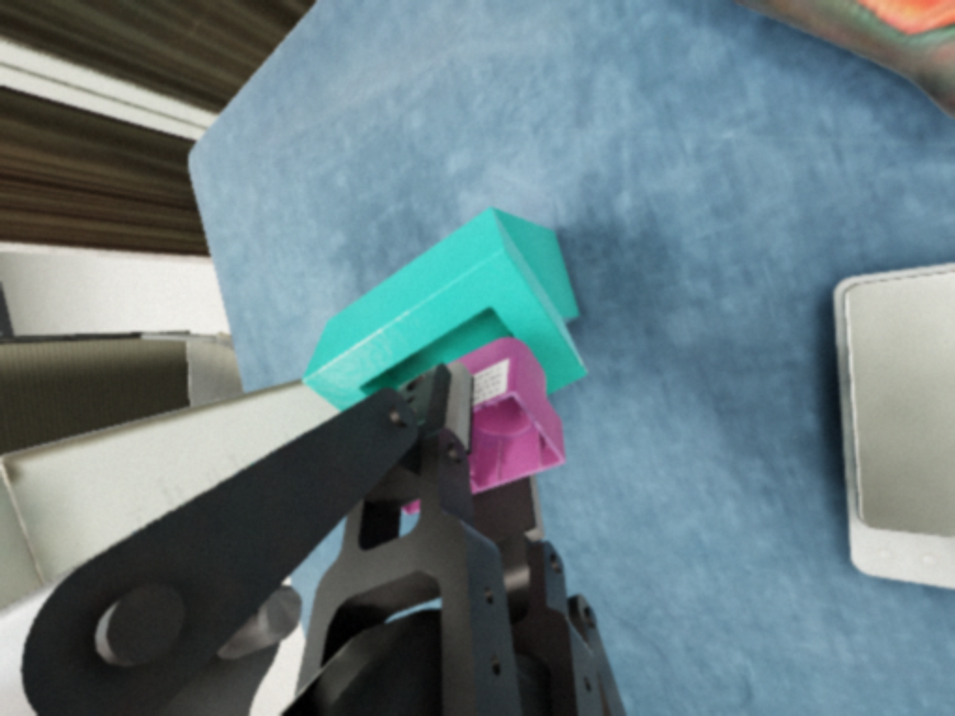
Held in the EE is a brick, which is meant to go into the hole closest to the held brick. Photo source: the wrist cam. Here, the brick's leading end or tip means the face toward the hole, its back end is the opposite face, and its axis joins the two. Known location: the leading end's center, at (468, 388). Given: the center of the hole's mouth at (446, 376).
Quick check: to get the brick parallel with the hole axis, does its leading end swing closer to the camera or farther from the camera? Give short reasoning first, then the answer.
Leading end at (468, 388)
10 mm back along its center line: (465, 404)
If it were straight, that would be at (470, 406)
The difference has a component of 1.1 px closer to the camera
At about 1.97 px/mm, that's 1.1 / 1.97 = 0.6 mm
Its back end leans asin(0.6 / 10) = 3° that way, so its leading end points farther from the camera
Answer: closer
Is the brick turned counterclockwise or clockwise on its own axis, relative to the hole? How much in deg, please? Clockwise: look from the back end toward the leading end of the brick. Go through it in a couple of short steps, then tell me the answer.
Across its leading end, its midline runs from (410, 415) to (536, 357)
Matched to the hole, that would run from (411, 415) to (535, 357)
So it's rolled about 1° clockwise
Answer: clockwise, 1°
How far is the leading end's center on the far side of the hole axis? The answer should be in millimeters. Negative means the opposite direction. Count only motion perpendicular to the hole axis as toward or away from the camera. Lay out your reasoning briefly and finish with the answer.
Leading end at (468, 388), hole at (446, 376)
Gap along the axis ≈ 6.2 mm
Pushed straight in, it lands at (468, 378)
Its miss has a component of 3.5 px farther from the camera
Scale that way ≈ 1.92 px/mm
Offset = 3.5 / 1.92 = 1.8 mm
Answer: 1.8
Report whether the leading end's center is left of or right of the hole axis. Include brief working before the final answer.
Leading end at (468, 388), hole at (446, 376)
Gap along the axis ≈ 6.2 mm
Pushed straight in, it lands at (468, 378)
Its miss has a component of 21.8 px right
Scale that way ≈ 2.49 px/mm
Offset = 21.8 / 2.49 = 8.8 mm
Answer: right
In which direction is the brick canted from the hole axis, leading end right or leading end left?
right
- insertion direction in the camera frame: [-0.07, -0.60, 0.80]
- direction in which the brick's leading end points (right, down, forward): [0.11, -0.55, 0.83]
